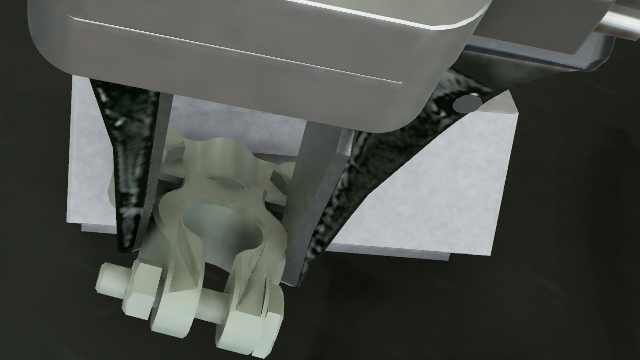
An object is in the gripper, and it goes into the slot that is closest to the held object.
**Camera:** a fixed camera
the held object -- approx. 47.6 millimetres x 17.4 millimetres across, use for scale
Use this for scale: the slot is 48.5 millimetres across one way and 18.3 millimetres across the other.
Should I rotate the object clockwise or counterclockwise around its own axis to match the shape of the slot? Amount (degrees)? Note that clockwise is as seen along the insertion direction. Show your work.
Across its leading end, its midline runs from (134, 145) to (304, 193)
Matched to the slot, that would run from (132, 161) to (308, 177)
So it's rolled about 12° clockwise
=> 12° counterclockwise
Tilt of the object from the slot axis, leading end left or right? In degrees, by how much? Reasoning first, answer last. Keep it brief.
Leading end at (220, 169)
50 mm back along its center line: (212, 287)
If it were straight, that would be at (216, 286)
The difference has a component of 4.4 px left
At about 5.26 px/mm, that's 4.4 / 5.26 = 0.8 mm
Its tail end leans asin(0.8 / 50) = 1° that way, so its leading end points right
=> 1° right
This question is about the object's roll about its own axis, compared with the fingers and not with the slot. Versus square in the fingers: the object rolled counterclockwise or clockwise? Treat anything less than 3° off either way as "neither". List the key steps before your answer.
Across its leading end, its midline runs from (134, 145) to (304, 193)
Square in the fingers, that would run from (133, 153) to (307, 185)
So it's rolled about 6° clockwise
=> Clockwise
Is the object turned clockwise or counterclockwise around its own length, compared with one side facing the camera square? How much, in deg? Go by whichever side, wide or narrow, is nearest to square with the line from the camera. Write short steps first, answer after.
Across its leading end, its midline runs from (134, 145) to (304, 193)
Square to the camera, that would run from (132, 163) to (308, 176)
So it's rolled about 13° clockwise
=> 13° clockwise
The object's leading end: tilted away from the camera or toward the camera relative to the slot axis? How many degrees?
1° toward
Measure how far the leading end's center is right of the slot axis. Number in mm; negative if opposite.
-7.2
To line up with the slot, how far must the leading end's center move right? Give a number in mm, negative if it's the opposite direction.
7.2
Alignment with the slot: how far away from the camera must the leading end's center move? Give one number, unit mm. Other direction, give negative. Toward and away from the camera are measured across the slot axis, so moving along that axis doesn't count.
2.0
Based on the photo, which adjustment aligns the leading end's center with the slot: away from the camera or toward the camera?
Away
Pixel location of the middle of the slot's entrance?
(252, 148)
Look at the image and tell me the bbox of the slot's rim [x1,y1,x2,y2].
[146, 103, 360, 191]
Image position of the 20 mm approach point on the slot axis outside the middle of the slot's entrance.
(252, 187)
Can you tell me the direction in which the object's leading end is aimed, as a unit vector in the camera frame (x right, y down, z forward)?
[-0.03, -0.46, 0.89]
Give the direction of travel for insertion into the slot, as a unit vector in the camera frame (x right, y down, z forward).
[-0.05, -0.45, 0.89]
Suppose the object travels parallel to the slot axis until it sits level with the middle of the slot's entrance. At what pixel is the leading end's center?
(221, 140)
